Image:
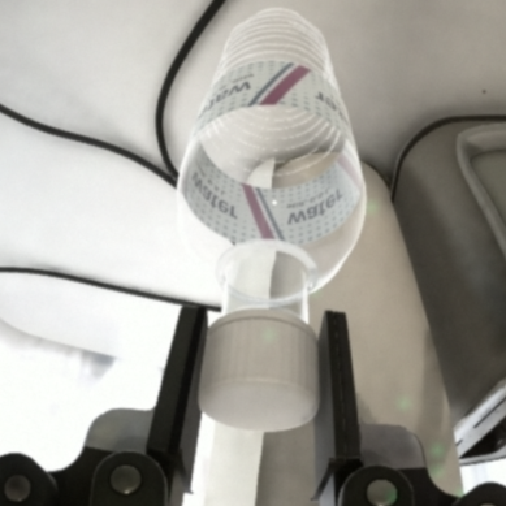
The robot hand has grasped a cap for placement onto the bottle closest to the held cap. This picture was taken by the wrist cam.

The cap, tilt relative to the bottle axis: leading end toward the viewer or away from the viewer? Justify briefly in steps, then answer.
If it were straight, the cap would be seen about 61° from end-on
It's seen about 55° from end-on
Its back end leans 61 - 55 = 6° toward the viewer, so its leading end points away from the viewer
So: Away
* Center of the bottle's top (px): (263, 329)
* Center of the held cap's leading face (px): (261, 344)
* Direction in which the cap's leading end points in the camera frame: [0.03, -0.68, 0.73]
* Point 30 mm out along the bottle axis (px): (258, 445)
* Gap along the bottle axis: 4.6 mm
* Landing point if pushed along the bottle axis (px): (262, 328)
